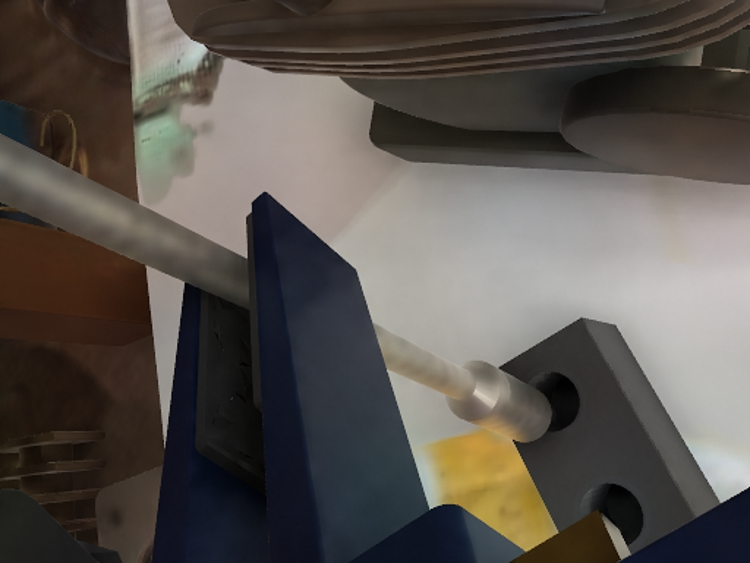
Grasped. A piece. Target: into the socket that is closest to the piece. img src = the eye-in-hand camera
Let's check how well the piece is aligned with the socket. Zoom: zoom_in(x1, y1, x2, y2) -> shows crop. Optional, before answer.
zoom_in(430, 280, 630, 480)
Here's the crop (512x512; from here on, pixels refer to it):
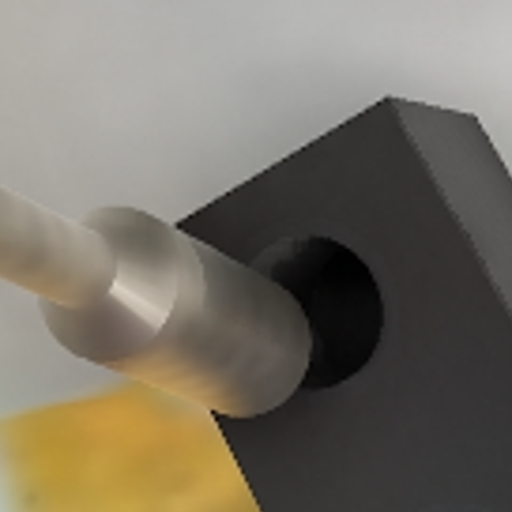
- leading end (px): (245, 346)
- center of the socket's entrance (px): (307, 312)
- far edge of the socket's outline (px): (234, 317)
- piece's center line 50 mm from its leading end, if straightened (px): (50, 363)
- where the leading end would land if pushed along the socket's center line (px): (258, 345)
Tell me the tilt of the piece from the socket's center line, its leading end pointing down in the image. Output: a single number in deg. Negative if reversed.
12.1
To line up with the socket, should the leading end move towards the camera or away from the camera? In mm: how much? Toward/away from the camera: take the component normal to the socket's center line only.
towards, 6.6 mm
